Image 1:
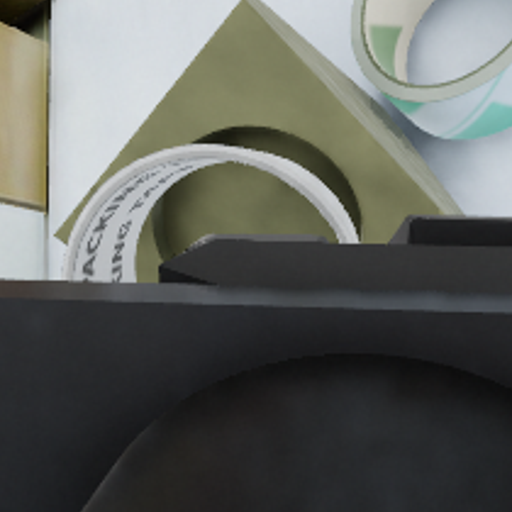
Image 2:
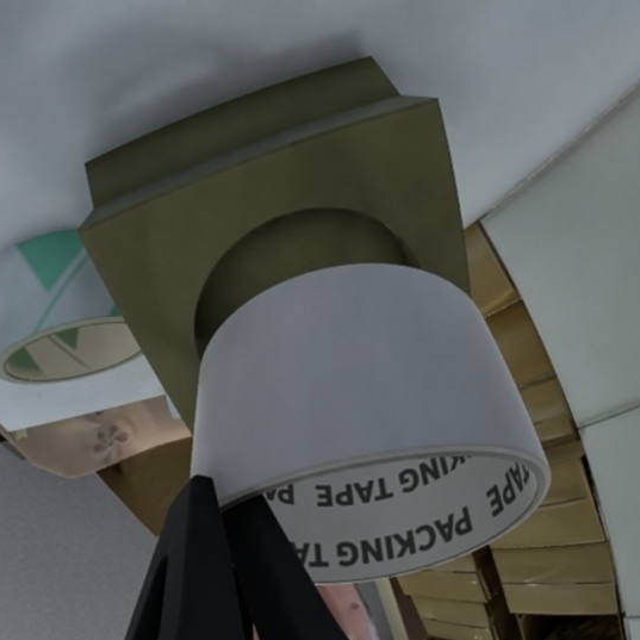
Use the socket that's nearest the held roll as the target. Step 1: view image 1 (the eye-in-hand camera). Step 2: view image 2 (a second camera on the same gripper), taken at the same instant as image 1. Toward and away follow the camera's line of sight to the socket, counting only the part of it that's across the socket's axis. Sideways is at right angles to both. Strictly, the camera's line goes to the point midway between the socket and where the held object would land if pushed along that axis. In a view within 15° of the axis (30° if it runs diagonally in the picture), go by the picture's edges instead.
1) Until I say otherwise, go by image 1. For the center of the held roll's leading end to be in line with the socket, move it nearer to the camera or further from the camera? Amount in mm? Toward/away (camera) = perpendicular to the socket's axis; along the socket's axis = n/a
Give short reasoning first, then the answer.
Image 1: leading end at (243, 274), socket at (257, 234)
Image 2: leading end at (348, 383), socket at (317, 327)
Let g be the gap along the axis, d the offset away from image 1's camera, and s the offset to the right in image 1
s ≈ 0.3 mm
In image 1 it looks 14.5 mm out along the axis: 0.41 g + 0.91 d = 14.5
In image 2 it looks 18.0 mm out along the axis: 0.55 g - 0.22 d - 0.81 s = 18.0
Solving: g = 33.5 mm, d = 0.8 mm
Answer: Nearer, 0.8 mm
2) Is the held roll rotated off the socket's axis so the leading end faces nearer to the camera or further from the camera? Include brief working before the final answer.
Leading end at (243, 274)
10 mm back along its center line: (237, 279)
If it were straight, that would be at (238, 287)
The difference has a component of 6.7 px nearer to the camera
At about 2.63 px/mm, that's 6.7 / 2.63 = 2.5 mm
Its rear end leans asin(2.5 / 10) = 14° that way, so its leading end points further from the camera
Answer: Further
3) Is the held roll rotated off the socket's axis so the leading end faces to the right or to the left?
Right
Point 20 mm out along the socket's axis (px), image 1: (249, 255)
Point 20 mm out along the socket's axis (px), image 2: (333, 359)
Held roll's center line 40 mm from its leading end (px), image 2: (369, 516)
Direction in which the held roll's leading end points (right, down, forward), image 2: [0.02, -0.69, 0.73]
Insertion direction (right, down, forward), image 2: [-0.10, -0.48, 0.87]
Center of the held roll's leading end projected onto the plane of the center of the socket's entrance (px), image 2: (318, 325)
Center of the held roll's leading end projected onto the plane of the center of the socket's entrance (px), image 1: (257, 236)
